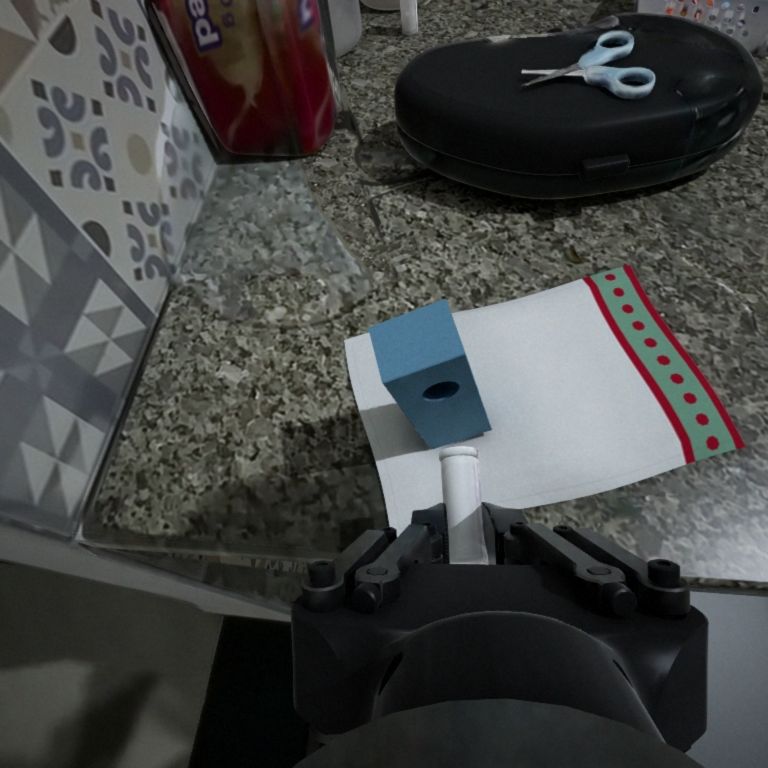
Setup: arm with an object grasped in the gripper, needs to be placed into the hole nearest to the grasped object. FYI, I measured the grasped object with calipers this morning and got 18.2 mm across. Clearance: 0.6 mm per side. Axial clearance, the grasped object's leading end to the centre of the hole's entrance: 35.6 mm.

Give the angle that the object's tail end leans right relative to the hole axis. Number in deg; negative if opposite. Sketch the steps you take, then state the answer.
Leading end at (458,452)
30 mm back along its center line: (463,518)
If it were straight, that would be at (478,515)
The difference has a component of 15.1 px left
At about 2.32 px/mm, that's 15.1 / 2.32 = 6.5 mm
Its tail end leans asin(6.5 / 30) = 13° that way, so its leading end points right
So: -13
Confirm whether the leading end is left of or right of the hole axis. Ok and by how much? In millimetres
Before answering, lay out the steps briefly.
Leading end at (458,452), hole at (440,391)
Gap along the axis ≈ 35.6 mm
Pushed straight in, it lands at (438,386)
Its miss has a component of 1.1 px left
Scale that way ≈ 2.01 px/mm
Offset = 1.1 / 2.01 = 0.5 mm
So: 0.5 mm left
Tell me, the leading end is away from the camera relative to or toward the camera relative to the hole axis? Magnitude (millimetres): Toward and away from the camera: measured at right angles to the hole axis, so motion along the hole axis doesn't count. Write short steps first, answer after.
Leading end at (458,452), hole at (440,391)
Gap along the axis ≈ 35.6 mm
Pushed straight in, it lands at (438,386)
Its miss has a component of 5.9 px toward the camera
Scale that way ≈ 0.91 px/mm
Offset = 5.9 / 0.91 = 6.5 mm
So: 6.5 mm toward
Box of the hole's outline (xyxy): [422, 381, 459, 401]
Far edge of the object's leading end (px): (460,457)
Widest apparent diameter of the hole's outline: 39 px
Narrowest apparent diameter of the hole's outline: 17 px
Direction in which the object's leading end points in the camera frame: [-0.01, -0.91, 0.42]
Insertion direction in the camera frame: [-0.21, -0.85, 0.49]
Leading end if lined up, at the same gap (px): (461,456)
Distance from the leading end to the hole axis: 6.5 mm
